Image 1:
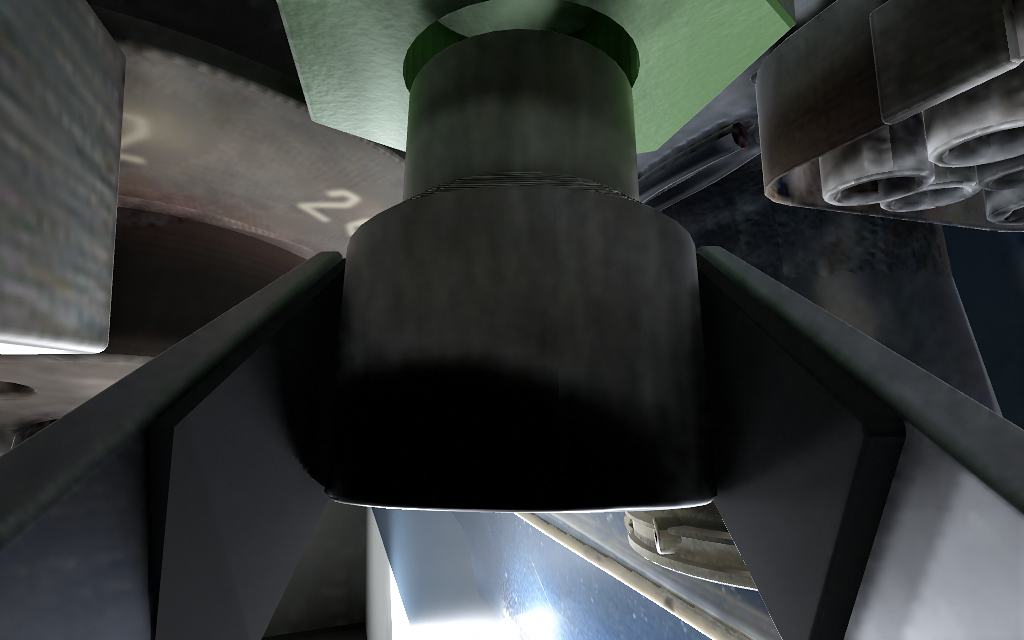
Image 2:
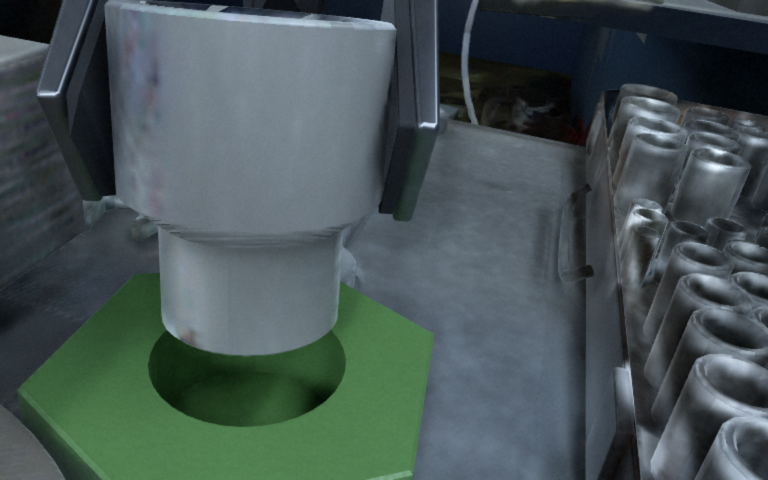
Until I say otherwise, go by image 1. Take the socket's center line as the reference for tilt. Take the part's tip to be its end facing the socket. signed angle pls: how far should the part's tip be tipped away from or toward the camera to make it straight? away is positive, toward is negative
-8°
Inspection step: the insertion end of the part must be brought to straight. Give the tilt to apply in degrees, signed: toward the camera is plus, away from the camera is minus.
8°
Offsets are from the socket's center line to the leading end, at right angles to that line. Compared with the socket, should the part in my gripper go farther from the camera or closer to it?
It should go farther from the camera.
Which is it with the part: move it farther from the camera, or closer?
Move it farther from the camera, 4.6 mm.
